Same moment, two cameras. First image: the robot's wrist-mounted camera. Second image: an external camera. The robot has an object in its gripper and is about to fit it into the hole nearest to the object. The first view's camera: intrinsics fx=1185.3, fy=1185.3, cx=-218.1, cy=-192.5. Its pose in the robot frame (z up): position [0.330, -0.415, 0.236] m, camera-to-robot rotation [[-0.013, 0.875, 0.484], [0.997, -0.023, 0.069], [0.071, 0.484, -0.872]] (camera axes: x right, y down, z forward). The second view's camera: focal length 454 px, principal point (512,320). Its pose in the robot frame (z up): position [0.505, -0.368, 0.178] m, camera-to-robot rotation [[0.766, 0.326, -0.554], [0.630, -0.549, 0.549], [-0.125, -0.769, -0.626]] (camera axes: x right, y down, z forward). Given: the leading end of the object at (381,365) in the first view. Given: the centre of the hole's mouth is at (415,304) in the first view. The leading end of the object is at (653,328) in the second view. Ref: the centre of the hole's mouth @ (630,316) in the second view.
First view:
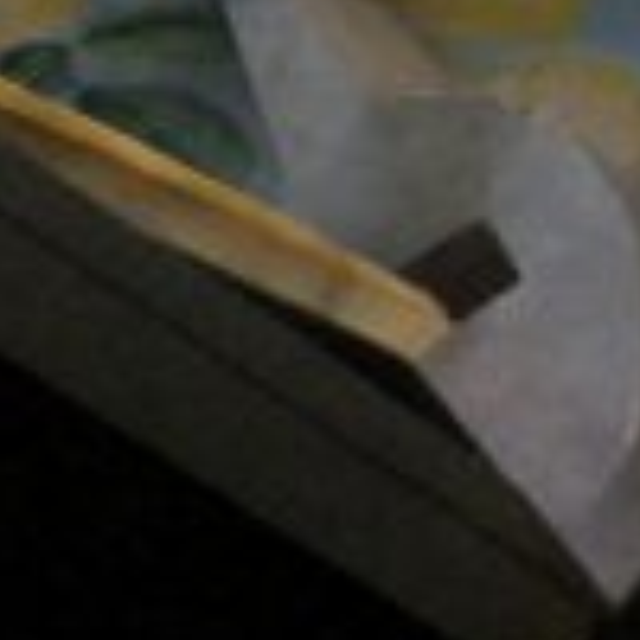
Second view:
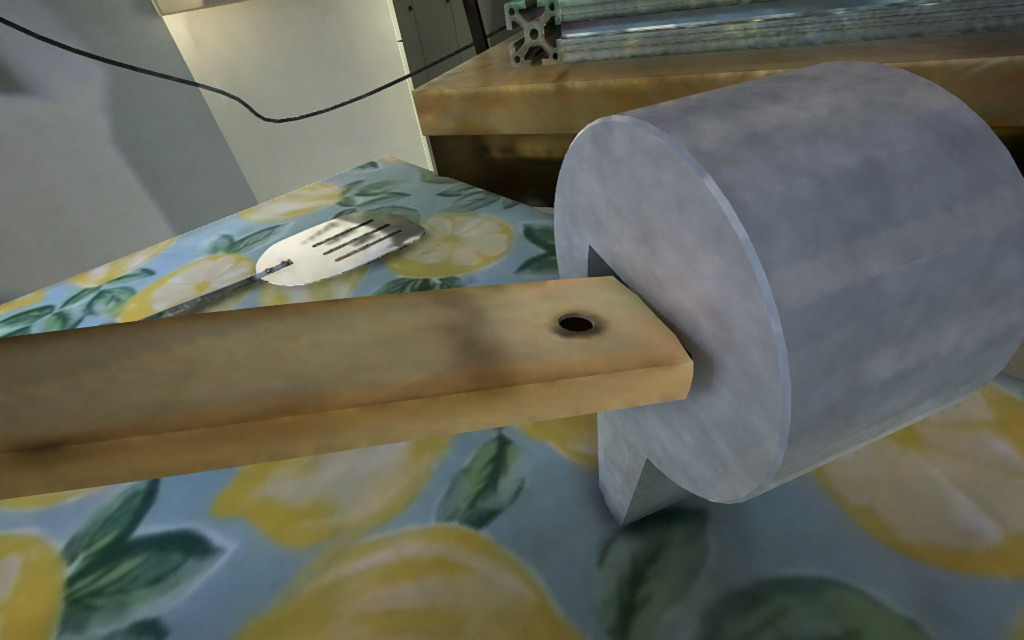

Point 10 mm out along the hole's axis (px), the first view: (367,283)
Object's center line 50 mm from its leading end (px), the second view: (305,368)
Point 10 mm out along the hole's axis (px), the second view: (578,334)
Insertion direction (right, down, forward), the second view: [0.93, -0.31, 0.19]
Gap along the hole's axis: 2 mm
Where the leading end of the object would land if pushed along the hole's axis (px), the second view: (662,324)
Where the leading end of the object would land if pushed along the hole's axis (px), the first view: (389,368)
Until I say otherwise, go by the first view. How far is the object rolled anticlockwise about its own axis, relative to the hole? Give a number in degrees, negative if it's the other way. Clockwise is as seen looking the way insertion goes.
11
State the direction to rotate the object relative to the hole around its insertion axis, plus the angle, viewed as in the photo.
clockwise, 11°
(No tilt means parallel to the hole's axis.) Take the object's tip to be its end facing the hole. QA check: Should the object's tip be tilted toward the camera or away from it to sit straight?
The tip should be tilted 12° toward the camera.
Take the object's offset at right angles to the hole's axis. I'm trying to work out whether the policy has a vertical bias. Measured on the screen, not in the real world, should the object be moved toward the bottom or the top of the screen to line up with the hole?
Top
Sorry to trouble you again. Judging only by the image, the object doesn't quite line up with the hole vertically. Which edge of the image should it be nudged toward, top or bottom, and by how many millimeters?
Top, 10 mm
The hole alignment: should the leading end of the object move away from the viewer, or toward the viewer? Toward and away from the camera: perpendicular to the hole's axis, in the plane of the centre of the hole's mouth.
Toward
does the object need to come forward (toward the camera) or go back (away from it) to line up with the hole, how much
forward, 1 mm
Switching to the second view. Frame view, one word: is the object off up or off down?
down
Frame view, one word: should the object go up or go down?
up
